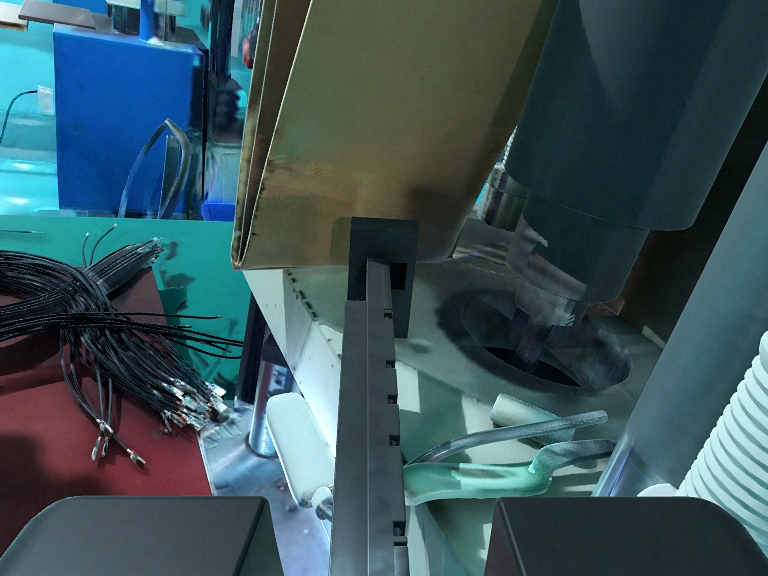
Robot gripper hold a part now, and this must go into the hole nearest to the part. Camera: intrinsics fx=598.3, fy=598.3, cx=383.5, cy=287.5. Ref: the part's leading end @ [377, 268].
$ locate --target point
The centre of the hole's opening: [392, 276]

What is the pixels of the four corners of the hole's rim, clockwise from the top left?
[380, 261], [407, 263], [404, 290], [378, 288]

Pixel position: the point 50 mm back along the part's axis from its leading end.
[379, 322]

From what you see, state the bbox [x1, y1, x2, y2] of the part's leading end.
[366, 257, 389, 280]

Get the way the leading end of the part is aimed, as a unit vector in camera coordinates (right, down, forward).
[-0.02, -0.52, 0.86]

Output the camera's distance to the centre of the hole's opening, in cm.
32.5 cm

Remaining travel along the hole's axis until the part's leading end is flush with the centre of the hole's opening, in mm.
5 mm

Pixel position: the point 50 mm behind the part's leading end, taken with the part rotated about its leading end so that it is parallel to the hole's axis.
[378, 316]

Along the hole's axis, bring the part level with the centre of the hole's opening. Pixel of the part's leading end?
[377, 265]

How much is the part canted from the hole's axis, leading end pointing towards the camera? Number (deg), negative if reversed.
+4

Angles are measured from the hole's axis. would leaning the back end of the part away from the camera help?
no

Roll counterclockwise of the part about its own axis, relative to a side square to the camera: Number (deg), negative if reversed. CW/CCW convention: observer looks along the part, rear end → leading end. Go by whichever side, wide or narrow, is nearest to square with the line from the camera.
-4

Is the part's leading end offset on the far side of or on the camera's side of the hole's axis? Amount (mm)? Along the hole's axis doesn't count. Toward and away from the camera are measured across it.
camera's side, 7 mm

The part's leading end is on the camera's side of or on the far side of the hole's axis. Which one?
camera's side

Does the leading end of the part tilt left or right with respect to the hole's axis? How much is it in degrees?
0 degrees
